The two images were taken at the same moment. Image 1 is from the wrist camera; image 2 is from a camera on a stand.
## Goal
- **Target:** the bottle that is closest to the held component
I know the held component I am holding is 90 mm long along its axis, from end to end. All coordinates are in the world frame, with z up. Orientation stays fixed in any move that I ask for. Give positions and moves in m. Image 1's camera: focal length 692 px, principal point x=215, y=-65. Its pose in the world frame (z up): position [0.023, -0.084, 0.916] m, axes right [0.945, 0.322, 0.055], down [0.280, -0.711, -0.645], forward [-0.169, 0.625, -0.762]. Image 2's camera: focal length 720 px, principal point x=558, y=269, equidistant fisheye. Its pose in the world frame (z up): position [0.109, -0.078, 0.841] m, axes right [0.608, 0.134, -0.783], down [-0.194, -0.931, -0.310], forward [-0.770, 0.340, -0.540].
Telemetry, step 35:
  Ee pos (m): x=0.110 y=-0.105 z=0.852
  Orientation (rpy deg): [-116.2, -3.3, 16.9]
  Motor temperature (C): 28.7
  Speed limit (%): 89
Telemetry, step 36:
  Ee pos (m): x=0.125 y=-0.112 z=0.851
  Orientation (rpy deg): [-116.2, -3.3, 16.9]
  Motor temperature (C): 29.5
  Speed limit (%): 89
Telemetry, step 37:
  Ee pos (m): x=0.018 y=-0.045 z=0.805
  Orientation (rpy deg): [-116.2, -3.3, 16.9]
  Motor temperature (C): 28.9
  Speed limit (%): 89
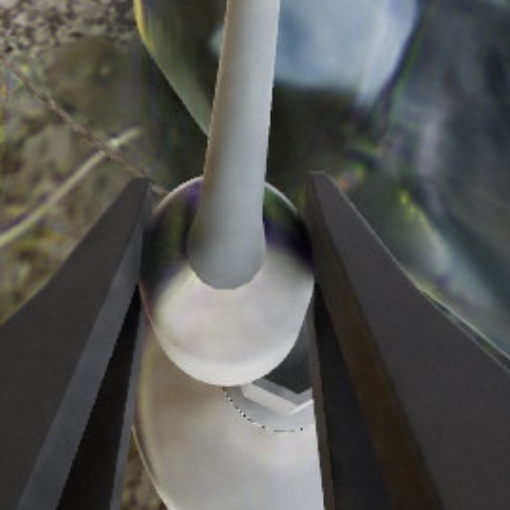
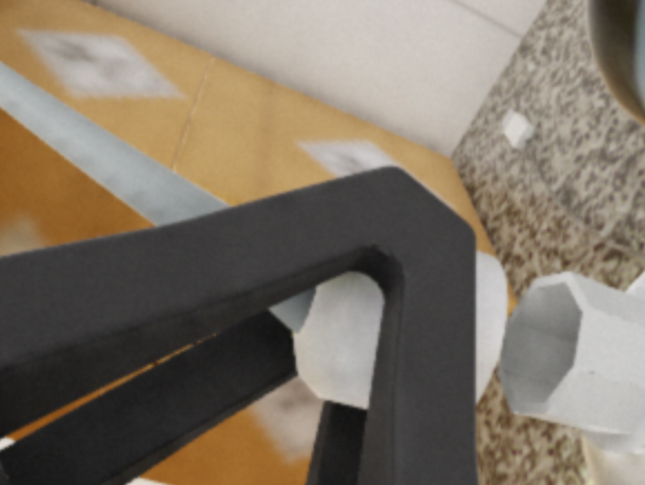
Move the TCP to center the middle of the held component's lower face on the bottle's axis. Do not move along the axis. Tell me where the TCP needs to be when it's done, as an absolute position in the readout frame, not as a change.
x=0.030 y=-0.046 z=0.805
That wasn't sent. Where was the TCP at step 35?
x=0.110 y=-0.105 z=0.852
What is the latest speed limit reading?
89%
